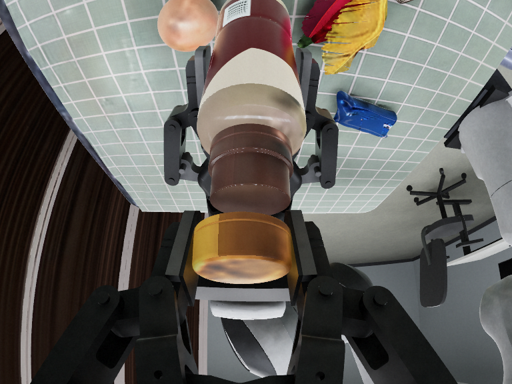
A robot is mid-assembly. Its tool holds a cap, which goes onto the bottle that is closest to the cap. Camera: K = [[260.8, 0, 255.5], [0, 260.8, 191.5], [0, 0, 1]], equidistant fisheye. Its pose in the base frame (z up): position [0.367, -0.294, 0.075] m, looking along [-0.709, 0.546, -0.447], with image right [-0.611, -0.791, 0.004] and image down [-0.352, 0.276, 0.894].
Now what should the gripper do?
Tilt the cap's back end 7.7° further from the camera, pivoting on its leading end. Shift the cap 3.2 mm to the right and 2.8 mm nearer to the camera. Then guide it straight on.

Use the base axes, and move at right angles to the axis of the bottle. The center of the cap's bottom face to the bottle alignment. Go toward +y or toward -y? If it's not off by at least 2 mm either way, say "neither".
-y

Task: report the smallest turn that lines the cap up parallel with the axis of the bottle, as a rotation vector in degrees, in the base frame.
[-6, -5, 0]

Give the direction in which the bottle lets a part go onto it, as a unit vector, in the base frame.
[0.00, 0.00, -1.00]
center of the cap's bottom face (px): x=242, y=234
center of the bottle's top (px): x=250, y=203
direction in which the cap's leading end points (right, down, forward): [-0.02, -0.83, 0.56]
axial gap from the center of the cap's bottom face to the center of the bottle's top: 13.2 mm
